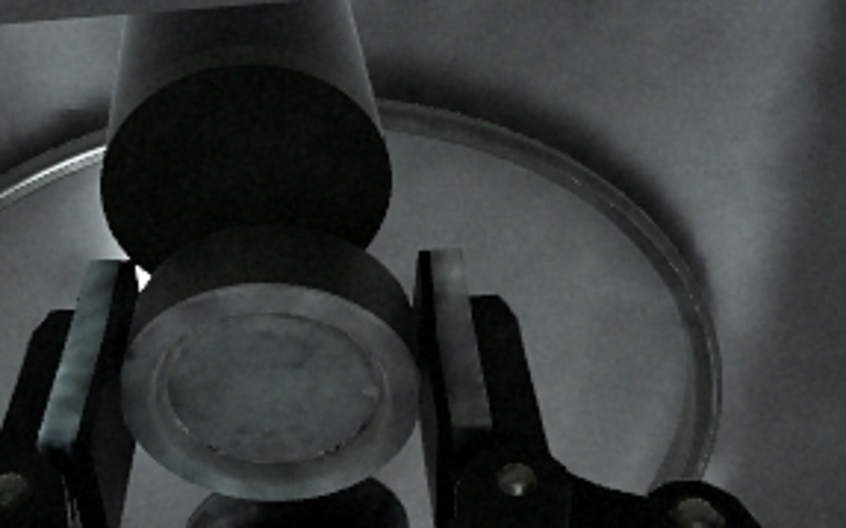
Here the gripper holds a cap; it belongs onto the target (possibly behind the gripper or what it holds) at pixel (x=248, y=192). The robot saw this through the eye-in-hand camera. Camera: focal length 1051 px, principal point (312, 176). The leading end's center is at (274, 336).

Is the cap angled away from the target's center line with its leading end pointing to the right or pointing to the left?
Right
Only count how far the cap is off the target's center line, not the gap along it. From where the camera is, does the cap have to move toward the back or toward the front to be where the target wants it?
front
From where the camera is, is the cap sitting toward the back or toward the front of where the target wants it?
back
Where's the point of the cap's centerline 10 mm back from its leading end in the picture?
(271, 387)
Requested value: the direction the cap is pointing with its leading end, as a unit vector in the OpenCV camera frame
[0.01, -0.57, 0.82]
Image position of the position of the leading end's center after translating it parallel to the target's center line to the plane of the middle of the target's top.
(271, 300)
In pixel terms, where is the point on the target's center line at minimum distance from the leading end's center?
(250, 226)
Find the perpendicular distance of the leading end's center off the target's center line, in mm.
20.1 mm
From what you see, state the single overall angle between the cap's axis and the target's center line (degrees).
6°
